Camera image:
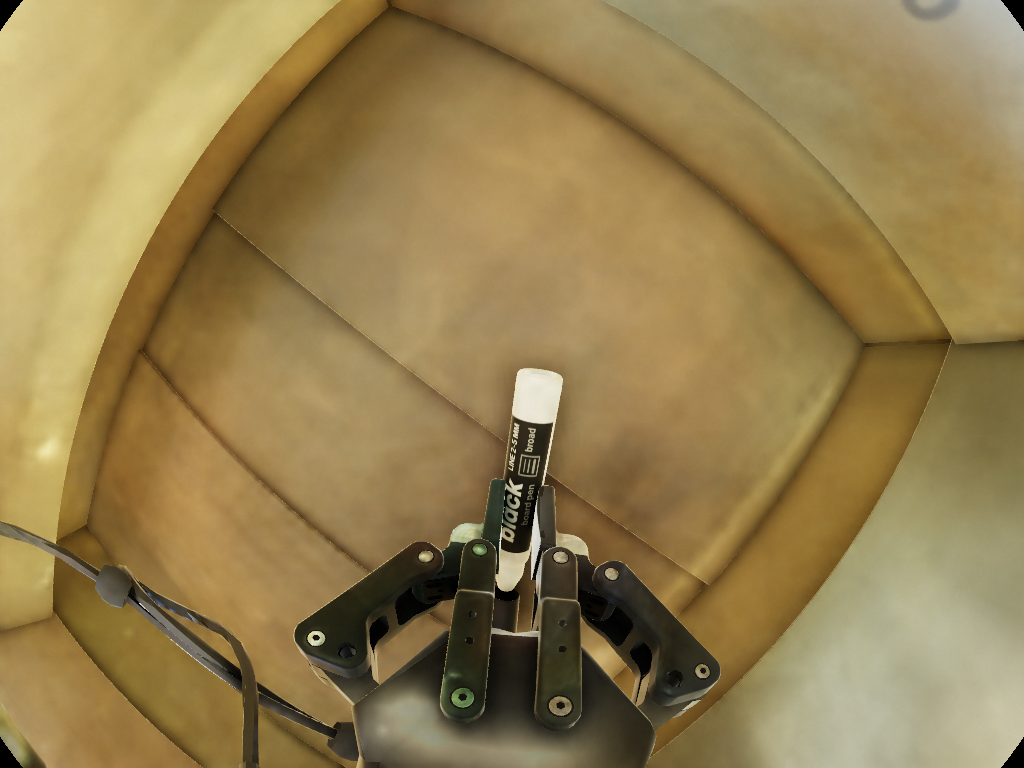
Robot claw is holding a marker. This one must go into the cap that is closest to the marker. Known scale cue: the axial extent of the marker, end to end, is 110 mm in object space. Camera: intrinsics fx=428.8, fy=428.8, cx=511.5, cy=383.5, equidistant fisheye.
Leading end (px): (505, 586)
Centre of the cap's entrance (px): (504, 594)
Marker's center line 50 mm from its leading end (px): (519, 503)
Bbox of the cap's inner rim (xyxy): [490, 587, 518, 601]
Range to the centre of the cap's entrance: 22.3 cm
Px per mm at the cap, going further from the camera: 0.9
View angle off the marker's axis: 48.5°
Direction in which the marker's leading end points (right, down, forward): [-0.13, 0.96, 0.25]
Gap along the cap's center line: 3.6 mm
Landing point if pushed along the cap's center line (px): (504, 592)
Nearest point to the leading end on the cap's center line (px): (505, 587)
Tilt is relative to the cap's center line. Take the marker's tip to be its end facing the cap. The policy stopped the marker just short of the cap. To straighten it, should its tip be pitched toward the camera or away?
Its tip should be pitched toward the camera.
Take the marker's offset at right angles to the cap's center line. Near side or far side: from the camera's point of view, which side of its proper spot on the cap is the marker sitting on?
Far side
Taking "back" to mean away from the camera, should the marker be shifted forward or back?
forward
